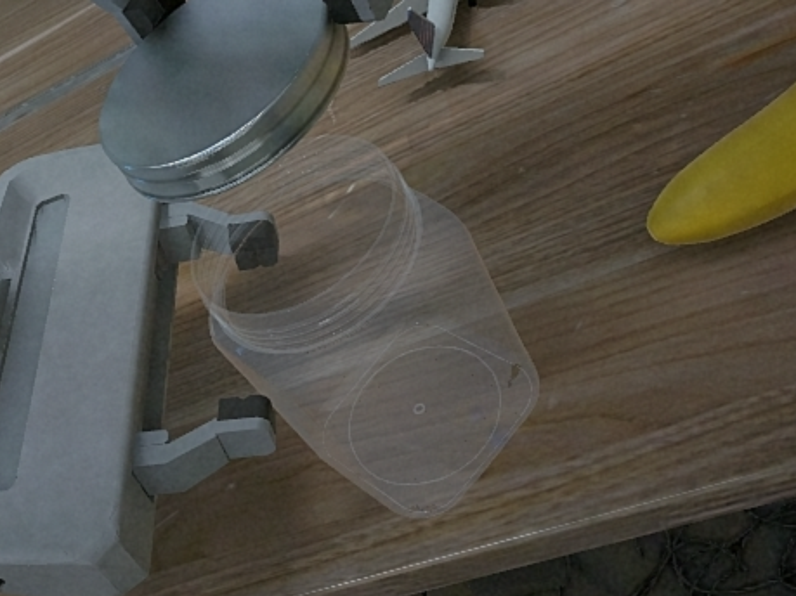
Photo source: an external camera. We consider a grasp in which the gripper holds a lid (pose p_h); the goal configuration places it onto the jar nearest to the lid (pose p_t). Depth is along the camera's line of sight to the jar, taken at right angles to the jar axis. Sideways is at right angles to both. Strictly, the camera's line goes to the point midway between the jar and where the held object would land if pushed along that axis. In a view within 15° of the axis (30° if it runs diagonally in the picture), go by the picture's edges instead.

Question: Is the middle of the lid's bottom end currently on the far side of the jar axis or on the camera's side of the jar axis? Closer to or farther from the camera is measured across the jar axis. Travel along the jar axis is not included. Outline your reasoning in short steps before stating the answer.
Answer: Leading end at (230, 99), jar at (288, 221)
Gap along the axis ≈ 34.1 mm
Pushed straight on, it lands at (280, 173)
Its miss has a component of 44.0 px away from the camera
Scale that way ≈ 1.84 px/mm
Offset = 44.0 / 1.84 = 23.9 mm
Answer: Far side
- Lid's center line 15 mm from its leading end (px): (205, 63)
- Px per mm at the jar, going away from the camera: 1.9
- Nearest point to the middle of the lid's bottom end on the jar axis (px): (237, 148)
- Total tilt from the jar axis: 1°
